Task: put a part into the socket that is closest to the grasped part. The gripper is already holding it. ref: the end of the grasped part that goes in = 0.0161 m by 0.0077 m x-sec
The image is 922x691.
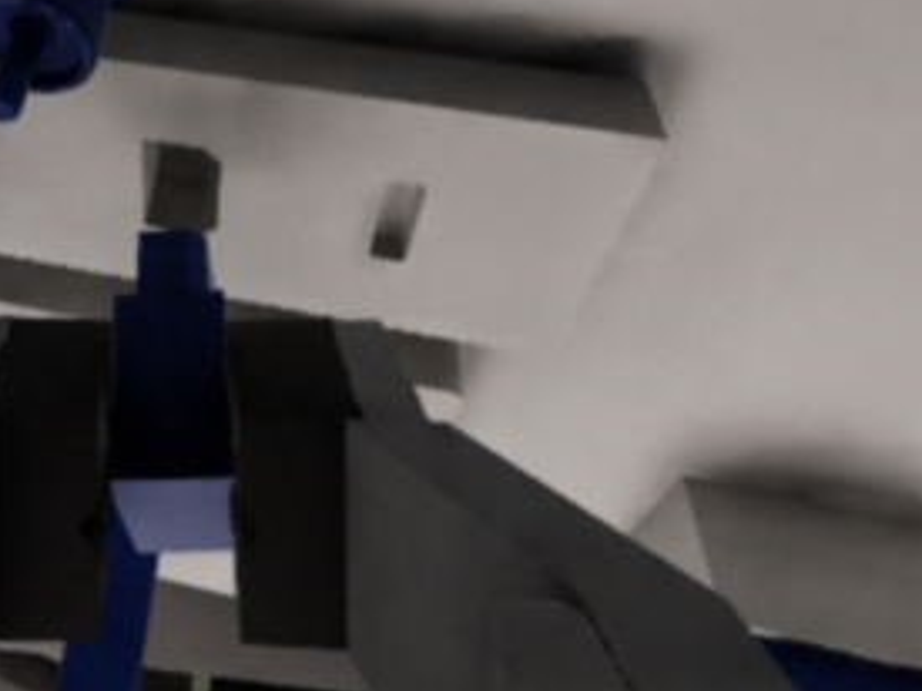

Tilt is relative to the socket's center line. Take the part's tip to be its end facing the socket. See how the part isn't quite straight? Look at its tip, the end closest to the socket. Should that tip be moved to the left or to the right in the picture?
Right
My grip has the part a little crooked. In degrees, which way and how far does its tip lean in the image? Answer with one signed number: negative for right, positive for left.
10.3°
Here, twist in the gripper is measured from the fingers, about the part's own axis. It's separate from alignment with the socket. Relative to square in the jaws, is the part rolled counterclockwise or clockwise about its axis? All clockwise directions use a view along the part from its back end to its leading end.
Counterclockwise
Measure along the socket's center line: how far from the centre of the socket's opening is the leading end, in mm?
13 mm
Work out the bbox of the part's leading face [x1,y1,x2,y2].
[139, 228, 215, 300]
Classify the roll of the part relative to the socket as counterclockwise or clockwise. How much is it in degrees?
7.5° counterclockwise
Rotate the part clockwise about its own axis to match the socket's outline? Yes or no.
Yes
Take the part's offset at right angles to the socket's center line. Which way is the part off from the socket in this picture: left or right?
right
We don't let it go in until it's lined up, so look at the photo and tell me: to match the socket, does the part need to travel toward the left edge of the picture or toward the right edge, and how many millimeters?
Toward the left edge, 2 mm
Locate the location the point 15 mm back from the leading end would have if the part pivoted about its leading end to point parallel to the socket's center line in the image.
[156, 397]
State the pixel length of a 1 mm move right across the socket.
7.3
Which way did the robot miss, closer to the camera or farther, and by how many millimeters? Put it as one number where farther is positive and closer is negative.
-4 mm
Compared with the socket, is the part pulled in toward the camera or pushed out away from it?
Pulled in
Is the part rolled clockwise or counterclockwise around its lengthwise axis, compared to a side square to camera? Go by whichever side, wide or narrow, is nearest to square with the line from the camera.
Counterclockwise
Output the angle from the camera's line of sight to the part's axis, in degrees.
61.4
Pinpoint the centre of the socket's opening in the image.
[180, 191]
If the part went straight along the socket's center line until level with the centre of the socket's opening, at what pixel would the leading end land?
[196, 174]
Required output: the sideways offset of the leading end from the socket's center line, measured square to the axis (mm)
5
